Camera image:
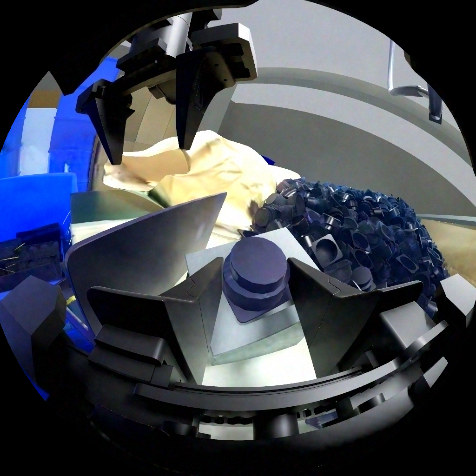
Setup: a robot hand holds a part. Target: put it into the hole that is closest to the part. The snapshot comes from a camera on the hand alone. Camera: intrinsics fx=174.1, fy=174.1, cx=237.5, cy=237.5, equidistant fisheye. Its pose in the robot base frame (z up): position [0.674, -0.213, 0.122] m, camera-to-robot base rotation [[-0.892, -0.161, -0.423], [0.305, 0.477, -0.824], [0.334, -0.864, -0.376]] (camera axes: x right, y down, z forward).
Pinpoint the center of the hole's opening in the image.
[258, 283]
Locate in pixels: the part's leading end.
[254, 284]
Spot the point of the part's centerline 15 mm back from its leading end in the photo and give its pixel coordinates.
[256, 272]
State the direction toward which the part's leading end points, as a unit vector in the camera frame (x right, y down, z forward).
[-0.01, 0.71, 0.70]
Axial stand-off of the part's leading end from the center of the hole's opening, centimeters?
0.09 cm
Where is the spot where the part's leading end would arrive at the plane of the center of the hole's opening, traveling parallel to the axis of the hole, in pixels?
[254, 285]
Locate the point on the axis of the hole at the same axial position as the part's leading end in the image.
[258, 282]
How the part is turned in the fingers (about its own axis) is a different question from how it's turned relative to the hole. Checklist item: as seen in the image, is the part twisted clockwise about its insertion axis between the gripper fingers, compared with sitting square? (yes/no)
No
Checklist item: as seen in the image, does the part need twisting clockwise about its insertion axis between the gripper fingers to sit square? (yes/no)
Yes
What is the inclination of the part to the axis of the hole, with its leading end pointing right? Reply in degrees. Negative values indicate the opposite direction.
-0.6
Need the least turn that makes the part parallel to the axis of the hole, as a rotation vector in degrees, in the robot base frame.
[0, 1, 0]
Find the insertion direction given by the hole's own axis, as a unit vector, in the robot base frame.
[-0.41, -0.25, -0.88]
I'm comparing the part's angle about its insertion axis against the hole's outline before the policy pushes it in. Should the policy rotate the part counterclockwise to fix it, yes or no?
No.
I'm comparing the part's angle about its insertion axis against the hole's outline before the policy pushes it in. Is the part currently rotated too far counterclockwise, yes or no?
Yes.
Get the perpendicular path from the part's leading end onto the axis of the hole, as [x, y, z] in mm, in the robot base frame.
[-3.1, -0.4, 1.6]
